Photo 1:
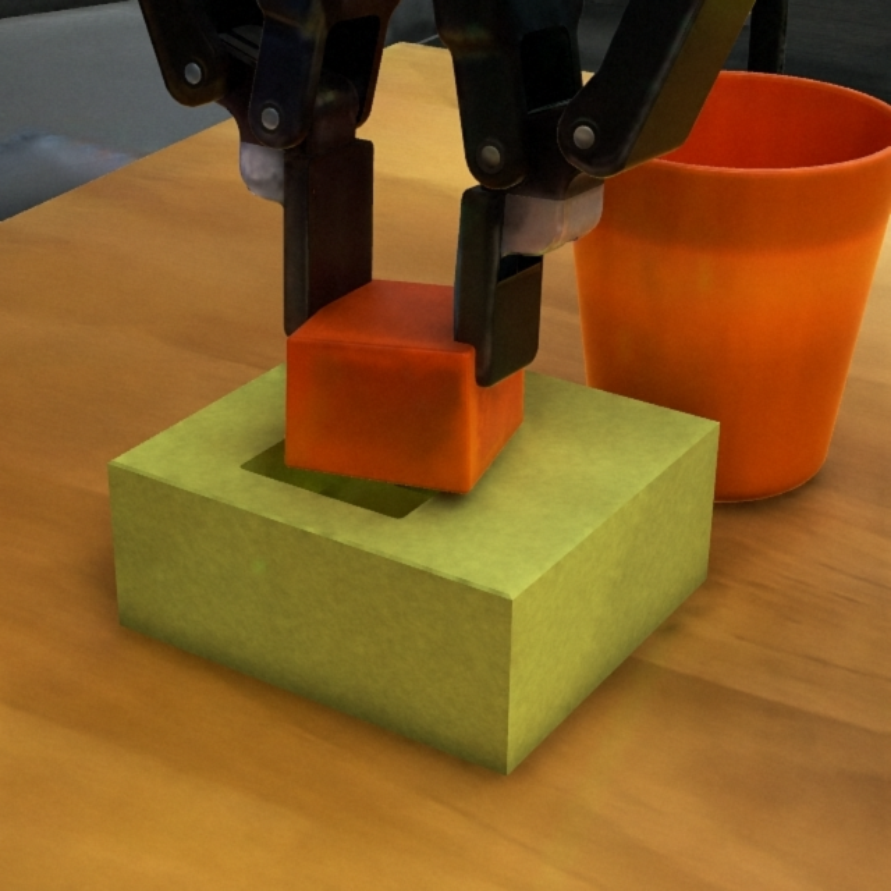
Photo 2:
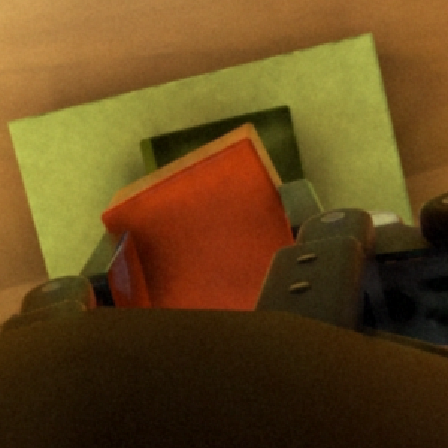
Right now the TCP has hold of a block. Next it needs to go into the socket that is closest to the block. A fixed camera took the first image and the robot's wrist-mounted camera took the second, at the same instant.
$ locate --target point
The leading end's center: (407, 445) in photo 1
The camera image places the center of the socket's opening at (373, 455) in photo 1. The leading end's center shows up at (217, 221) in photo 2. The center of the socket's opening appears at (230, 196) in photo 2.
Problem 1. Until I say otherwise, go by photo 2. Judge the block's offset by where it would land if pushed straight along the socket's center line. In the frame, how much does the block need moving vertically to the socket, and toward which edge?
6 mm, toward the top edge
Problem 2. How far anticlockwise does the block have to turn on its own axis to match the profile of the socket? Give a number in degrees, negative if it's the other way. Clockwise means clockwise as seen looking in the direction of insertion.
-14
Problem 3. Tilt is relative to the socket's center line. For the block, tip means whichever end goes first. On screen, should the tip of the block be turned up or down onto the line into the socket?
down
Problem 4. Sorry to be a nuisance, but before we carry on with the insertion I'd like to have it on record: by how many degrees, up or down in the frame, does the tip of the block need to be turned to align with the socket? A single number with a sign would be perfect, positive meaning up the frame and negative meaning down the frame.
-2°
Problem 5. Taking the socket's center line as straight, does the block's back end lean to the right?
yes
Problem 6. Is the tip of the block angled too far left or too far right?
Too far left
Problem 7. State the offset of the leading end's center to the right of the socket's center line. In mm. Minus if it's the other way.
-3
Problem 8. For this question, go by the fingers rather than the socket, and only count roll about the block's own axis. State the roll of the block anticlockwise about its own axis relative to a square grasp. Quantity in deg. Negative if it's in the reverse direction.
13
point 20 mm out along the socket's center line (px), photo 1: (372, 363)
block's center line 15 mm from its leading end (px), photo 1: (407, 375)
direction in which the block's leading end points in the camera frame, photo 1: [-0.01, 0.91, 0.41]
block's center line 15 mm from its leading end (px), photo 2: (215, 236)
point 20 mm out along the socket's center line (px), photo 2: (226, 210)
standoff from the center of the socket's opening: 1 mm
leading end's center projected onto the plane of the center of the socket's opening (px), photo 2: (217, 220)
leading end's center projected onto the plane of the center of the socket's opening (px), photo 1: (406, 451)
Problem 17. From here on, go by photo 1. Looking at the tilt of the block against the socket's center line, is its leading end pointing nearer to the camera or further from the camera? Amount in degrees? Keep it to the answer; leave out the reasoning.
nearer, 3 degrees
